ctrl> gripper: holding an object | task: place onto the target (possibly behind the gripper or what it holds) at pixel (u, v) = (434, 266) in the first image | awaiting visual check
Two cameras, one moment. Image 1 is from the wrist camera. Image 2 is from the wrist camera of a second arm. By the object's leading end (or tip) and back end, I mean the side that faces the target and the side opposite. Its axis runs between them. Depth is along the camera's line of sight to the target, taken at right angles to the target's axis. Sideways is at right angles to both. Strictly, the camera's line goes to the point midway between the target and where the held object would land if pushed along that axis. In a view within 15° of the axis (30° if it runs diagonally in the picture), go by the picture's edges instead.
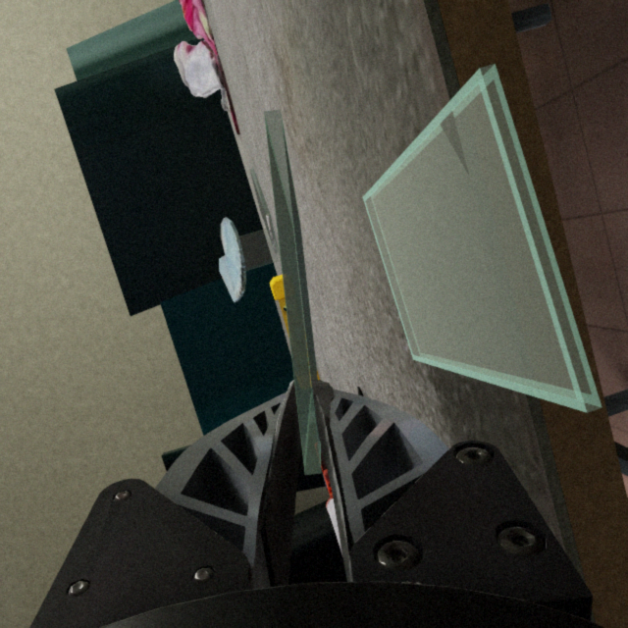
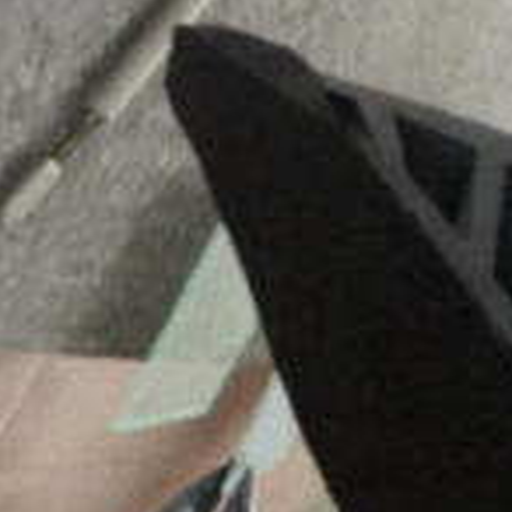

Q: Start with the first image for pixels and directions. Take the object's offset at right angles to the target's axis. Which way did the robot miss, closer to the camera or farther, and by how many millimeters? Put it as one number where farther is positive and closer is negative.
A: +6.6 mm
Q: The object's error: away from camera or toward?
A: Away from the camera.
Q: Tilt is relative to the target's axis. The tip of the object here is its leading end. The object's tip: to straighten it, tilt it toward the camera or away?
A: Away, by 6°.
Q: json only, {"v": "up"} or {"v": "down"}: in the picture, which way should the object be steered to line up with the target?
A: {"v": "down"}
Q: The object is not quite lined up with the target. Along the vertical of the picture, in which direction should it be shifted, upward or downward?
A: Downward
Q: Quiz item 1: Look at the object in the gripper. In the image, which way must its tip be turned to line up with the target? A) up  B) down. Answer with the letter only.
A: A
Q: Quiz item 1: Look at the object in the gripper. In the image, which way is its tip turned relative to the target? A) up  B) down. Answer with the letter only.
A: B
